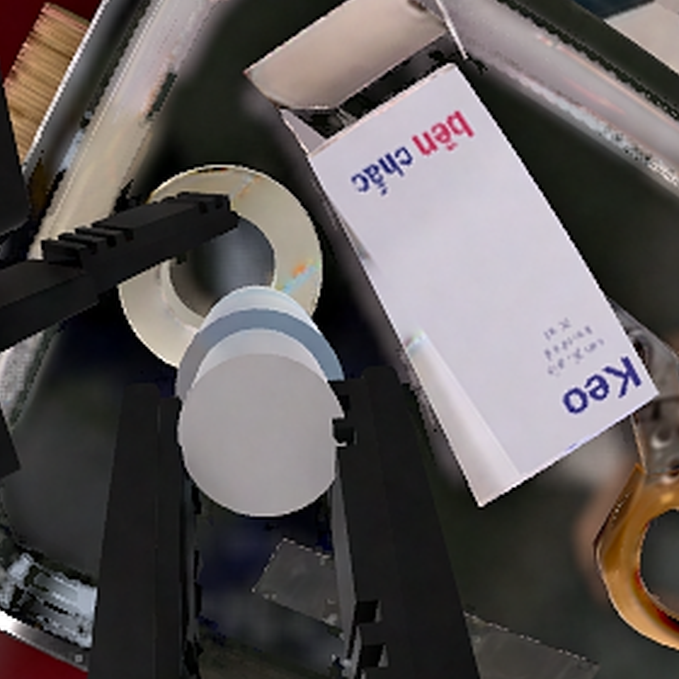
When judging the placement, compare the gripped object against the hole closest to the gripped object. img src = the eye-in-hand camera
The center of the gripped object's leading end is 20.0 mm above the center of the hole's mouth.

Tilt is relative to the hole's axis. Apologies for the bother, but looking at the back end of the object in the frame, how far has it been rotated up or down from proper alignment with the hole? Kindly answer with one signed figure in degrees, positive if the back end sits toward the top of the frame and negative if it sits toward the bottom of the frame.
+5°
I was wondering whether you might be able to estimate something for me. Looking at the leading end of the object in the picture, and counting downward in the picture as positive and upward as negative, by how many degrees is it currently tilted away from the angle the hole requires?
+5°
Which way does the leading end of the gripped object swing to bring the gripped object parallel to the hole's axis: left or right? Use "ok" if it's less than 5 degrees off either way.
ok
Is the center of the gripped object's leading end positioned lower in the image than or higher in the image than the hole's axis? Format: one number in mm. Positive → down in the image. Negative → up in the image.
10.7
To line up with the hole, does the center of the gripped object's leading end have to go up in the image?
Yes
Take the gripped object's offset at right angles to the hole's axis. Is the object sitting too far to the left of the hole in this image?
No
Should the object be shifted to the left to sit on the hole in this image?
Yes
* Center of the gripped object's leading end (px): (258, 336)
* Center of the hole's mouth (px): (218, 273)
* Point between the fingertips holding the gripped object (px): (263, 425)
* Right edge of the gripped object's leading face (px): (310, 336)
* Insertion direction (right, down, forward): [-0.03, -0.22, 0.97]
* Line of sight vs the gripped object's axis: 7 degrees
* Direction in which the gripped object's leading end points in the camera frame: [-0.02, -0.13, 0.99]
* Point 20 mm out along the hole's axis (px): (214, 285)
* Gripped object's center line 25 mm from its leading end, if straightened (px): (259, 366)
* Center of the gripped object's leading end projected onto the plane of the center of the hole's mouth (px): (257, 319)
